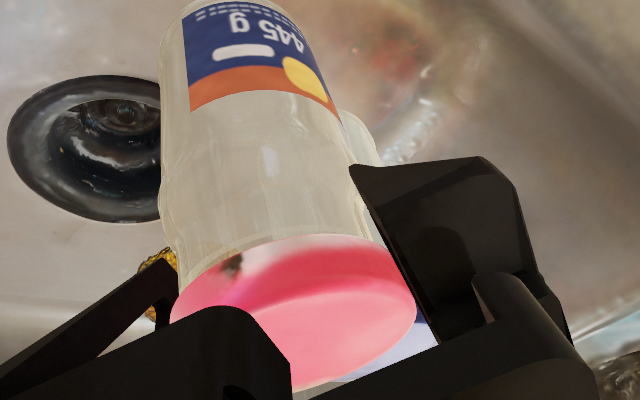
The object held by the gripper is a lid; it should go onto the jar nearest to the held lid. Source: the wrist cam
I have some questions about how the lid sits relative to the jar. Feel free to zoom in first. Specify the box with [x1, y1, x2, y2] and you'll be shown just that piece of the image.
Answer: [70, 20, 450, 400]
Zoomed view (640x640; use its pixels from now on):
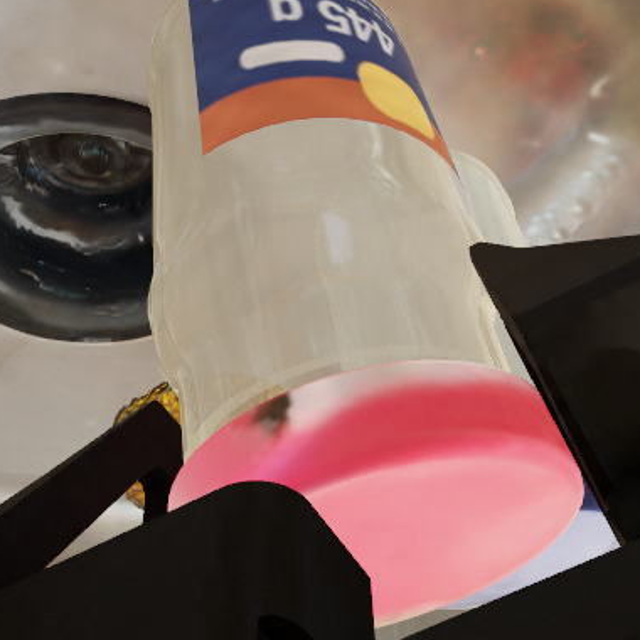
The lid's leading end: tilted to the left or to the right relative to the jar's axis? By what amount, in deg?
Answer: Left, 1°
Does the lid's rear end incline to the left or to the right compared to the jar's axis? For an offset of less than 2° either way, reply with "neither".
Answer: neither
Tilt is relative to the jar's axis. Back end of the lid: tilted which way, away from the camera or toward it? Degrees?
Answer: Toward the camera, 3°
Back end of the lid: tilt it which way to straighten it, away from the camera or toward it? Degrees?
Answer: Away from the camera, 3°
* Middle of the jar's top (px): x=360, y=448
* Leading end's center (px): x=368, y=476
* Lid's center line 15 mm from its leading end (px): x=386, y=551
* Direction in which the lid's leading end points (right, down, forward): [-0.25, -0.71, 0.65]
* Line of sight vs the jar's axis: 61°
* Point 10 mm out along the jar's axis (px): x=370, y=496
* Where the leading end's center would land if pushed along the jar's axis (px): x=361, y=448
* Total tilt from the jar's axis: 3°
